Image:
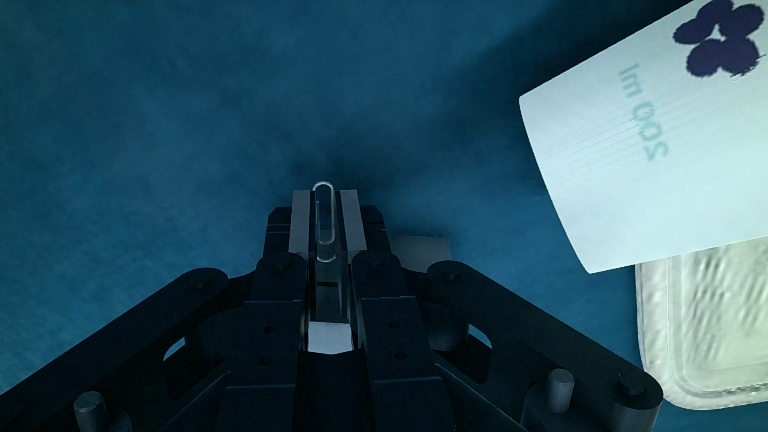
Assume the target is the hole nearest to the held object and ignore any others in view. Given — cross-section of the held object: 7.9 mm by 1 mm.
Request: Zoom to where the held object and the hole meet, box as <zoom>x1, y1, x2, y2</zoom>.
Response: <zoom>250, 180, 380, 310</zoom>
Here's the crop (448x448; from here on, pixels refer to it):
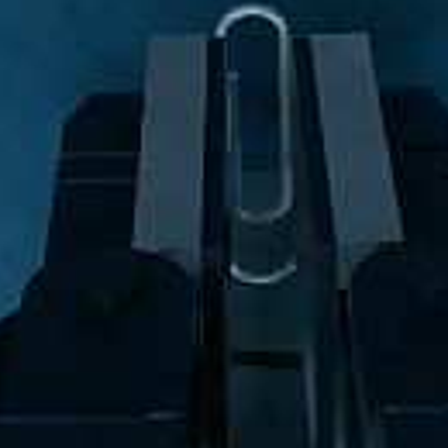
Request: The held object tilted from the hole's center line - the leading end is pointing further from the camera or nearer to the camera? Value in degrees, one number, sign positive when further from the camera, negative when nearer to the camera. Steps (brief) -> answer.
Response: If it were straight, the held object would be seen about 47° from end-on
It's seen about 59° from end-on
Its back end leans 59 - 47 = 12° further from the camera, so its leading end points nearer to the camera
Final answer: -12
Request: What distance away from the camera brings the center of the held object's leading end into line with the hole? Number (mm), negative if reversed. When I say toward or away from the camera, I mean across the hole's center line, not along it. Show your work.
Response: Leading end at (262, 282), hole at (263, 359)
Gap along the axis ≈ 2.1 mm
Pushed straight in, it lands at (261, 299)
Its miss has a component of 60.0 px further from the camera
Scale that way ≈ 7.51 px/mm
Offset = 60.0 / 7.51 = 8.0 mm
Final answer: -8.0
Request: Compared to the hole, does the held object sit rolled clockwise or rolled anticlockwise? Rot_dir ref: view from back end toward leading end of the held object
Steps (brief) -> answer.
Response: Across its leading end, its midline runs from (229, 283) to (295, 281)
Matched to the hole, that would run from (229, 281) to (295, 283)
So it's rolled about 8° anticlockwise
Final answer: anticlockwise
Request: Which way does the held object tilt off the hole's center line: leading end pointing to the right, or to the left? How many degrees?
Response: right, 2°
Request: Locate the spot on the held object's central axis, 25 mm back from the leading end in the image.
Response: (258, 41)
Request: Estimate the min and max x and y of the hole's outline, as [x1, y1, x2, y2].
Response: [214, 348, 312, 369]
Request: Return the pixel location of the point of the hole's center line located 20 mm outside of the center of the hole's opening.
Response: (267, 194)
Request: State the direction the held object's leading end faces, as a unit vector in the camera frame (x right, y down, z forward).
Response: [-0.03, 0.89, 0.46]
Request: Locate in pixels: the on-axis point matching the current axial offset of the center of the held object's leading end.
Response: (264, 342)
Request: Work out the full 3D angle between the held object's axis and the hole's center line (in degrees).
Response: 12°
